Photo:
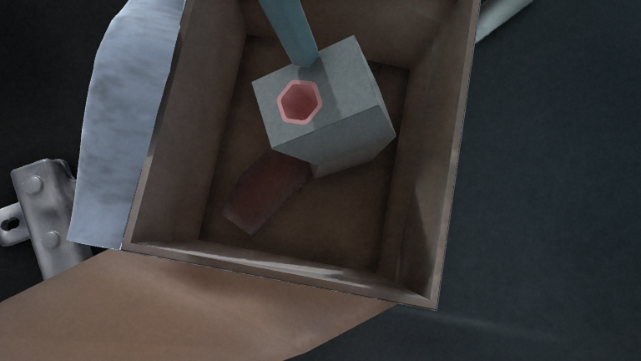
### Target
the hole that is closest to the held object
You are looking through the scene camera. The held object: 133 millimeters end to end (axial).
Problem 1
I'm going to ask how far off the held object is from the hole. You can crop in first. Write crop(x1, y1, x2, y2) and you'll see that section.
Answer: crop(200, 0, 380, 180)
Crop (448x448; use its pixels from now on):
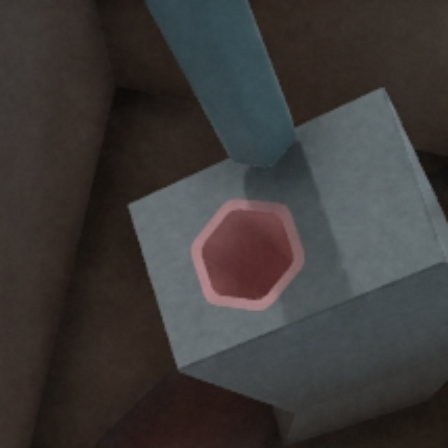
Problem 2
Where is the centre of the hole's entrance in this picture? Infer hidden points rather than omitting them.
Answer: x=246, y=254
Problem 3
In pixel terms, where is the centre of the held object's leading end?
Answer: x=259, y=134
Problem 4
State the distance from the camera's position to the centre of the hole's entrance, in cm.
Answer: 11.2 cm
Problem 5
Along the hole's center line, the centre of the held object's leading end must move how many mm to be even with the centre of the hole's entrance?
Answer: 2.0 mm
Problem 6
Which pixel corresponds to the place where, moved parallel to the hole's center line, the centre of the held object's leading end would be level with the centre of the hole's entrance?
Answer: x=265, y=141
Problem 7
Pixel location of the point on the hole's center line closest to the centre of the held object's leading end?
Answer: x=240, y=249
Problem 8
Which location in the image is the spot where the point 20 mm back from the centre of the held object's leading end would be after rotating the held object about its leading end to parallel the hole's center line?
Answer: x=189, y=51
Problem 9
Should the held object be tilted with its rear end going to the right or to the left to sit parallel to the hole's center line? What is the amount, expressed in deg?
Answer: Left, 6 deg
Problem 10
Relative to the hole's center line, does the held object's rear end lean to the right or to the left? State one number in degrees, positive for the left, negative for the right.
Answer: -6
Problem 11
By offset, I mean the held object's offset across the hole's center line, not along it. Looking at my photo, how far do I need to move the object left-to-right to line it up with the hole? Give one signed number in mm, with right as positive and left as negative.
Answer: -2.2 mm
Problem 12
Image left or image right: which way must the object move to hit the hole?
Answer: Image left
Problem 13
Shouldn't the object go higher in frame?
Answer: No
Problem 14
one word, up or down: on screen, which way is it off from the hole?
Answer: up
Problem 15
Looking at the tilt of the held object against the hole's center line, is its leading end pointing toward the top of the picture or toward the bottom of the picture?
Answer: Down
